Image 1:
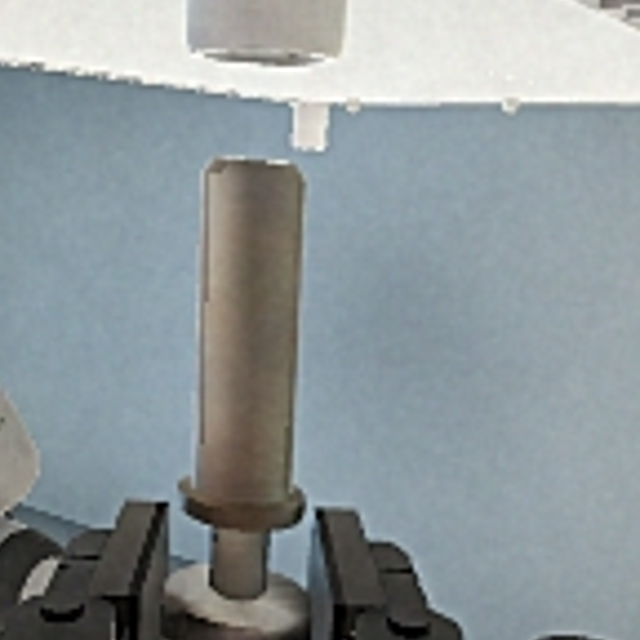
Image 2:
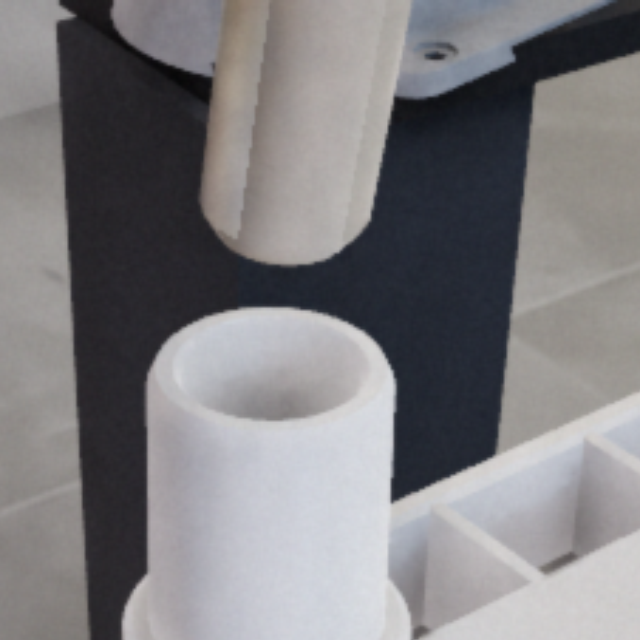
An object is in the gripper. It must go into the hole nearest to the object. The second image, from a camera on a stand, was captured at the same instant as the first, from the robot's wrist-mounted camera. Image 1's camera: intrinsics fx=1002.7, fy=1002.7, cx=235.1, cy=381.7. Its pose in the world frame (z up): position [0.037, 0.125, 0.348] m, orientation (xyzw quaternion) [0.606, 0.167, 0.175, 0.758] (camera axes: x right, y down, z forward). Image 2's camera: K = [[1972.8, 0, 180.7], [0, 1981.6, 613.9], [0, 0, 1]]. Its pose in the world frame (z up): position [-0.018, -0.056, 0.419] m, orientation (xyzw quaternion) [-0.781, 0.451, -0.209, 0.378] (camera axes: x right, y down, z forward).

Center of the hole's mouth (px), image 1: [264, 58]
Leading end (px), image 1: [254, 157]
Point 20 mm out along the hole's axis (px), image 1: [257, 216]
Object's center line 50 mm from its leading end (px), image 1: [230, 504]
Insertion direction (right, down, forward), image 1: [0.04, -0.98, -0.21]
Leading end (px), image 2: [277, 232]
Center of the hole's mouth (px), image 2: [270, 366]
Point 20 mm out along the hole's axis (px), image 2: [275, 135]
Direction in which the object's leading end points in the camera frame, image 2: [-0.09, 0.76, 0.65]
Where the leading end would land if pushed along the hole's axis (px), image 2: [274, 370]
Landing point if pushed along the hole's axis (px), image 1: [259, 58]
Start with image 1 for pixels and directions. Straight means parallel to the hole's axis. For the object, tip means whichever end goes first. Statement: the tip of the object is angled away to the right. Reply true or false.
true
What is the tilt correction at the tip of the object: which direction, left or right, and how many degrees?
Left, 2°
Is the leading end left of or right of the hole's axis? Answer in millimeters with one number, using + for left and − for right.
1
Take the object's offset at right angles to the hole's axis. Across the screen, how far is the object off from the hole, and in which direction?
1 mm to the left
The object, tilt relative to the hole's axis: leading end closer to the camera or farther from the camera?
Closer
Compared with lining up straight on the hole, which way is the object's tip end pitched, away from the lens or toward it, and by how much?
Toward the lens, 6°
